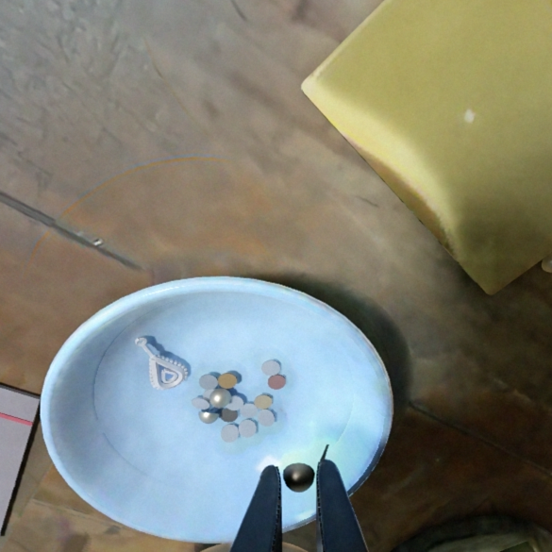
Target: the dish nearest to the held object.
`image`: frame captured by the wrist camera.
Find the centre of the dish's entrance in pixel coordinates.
x=225, y=435
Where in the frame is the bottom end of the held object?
x=298, y=473
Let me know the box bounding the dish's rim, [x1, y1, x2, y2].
[51, 291, 382, 538]
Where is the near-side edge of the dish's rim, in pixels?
x=220, y=291
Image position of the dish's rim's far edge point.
x=228, y=538
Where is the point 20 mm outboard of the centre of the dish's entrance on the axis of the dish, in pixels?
x=215, y=513
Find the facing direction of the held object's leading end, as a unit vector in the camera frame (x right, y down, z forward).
[0.01, -0.40, 0.92]
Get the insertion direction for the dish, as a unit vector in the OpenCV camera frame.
[-0.08, -0.37, 0.93]
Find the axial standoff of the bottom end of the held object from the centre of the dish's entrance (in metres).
0.009
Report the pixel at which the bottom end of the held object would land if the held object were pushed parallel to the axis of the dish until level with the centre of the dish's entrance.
x=295, y=441
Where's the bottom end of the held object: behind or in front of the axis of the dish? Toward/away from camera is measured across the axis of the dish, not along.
Behind
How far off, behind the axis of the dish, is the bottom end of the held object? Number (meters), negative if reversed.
0.003
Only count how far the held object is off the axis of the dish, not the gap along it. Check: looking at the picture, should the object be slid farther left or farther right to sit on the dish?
Farther left
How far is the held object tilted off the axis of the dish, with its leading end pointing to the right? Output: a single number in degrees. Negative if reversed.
5.3
